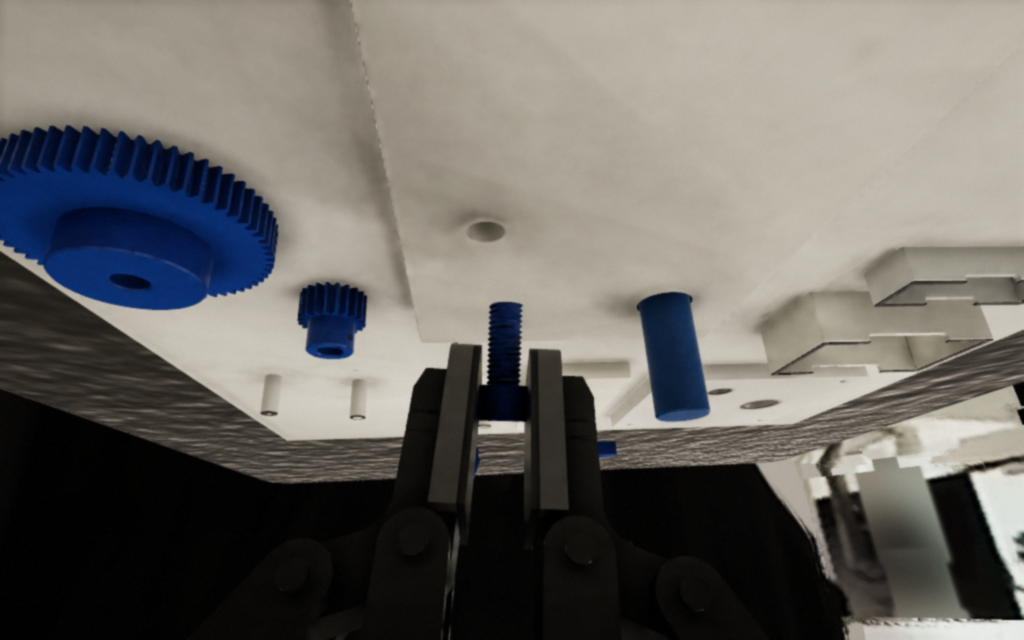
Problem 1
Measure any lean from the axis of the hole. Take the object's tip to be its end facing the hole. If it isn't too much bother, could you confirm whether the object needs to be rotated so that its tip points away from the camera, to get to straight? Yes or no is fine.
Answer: Yes
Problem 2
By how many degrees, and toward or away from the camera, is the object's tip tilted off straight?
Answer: 13 degrees, toward the camera.
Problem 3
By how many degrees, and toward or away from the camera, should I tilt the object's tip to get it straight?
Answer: 13 degrees, away from the camera.
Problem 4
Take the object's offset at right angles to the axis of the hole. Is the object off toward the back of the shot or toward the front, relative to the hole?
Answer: Toward the back
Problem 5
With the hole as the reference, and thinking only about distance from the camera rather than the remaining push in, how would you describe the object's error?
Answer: Further from the camera than the target
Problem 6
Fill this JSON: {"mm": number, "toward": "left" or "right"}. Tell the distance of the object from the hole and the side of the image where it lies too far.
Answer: {"mm": 4.1, "toward": "right"}
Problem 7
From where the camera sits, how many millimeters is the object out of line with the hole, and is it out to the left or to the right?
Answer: 4.1 mm, to the right
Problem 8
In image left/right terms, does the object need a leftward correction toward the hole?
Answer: Yes
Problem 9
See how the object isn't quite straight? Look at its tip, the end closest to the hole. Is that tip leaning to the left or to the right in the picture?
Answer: Right
